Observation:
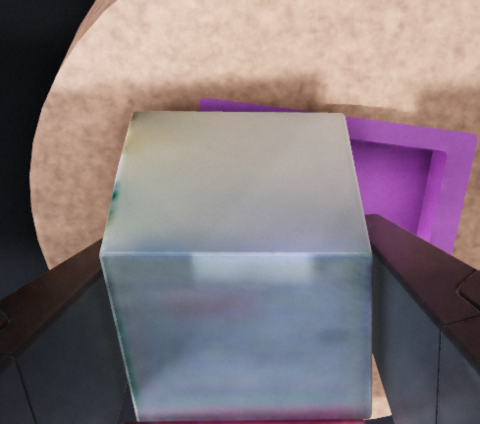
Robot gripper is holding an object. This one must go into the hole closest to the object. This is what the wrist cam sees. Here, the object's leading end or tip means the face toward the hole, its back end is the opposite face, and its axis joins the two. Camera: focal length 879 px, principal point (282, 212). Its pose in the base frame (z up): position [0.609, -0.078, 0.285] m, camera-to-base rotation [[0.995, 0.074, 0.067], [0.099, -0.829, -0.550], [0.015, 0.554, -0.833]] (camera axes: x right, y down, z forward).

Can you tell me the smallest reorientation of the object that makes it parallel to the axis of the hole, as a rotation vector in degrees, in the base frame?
[0, -1, 0]

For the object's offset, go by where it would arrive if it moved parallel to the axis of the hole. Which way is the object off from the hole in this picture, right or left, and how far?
Left, 16 mm

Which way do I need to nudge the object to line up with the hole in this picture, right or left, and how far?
Right, 16 mm

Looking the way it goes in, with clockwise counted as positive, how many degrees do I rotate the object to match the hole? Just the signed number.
+7

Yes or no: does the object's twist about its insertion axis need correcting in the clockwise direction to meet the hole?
Yes

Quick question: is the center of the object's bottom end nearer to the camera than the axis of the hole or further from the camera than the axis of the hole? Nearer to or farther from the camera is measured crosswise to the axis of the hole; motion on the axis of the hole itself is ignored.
nearer

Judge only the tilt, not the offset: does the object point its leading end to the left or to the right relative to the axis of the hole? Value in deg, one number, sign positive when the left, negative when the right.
1

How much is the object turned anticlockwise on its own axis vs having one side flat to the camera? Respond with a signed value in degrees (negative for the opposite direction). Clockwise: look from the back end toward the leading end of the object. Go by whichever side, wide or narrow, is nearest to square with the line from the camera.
3

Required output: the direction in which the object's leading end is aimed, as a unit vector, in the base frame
[-0.01, 0.00, -1.00]

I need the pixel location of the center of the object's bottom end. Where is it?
(245, 189)

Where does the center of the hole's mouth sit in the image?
(328, 219)

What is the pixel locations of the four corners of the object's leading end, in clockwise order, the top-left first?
(133, 110), (350, 103), (346, 259), (152, 265)

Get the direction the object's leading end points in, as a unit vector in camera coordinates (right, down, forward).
[-0.03, -0.55, 0.83]

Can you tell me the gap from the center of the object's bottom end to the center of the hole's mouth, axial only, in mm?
4 mm

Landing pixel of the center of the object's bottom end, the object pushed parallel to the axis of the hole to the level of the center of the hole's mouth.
(246, 178)
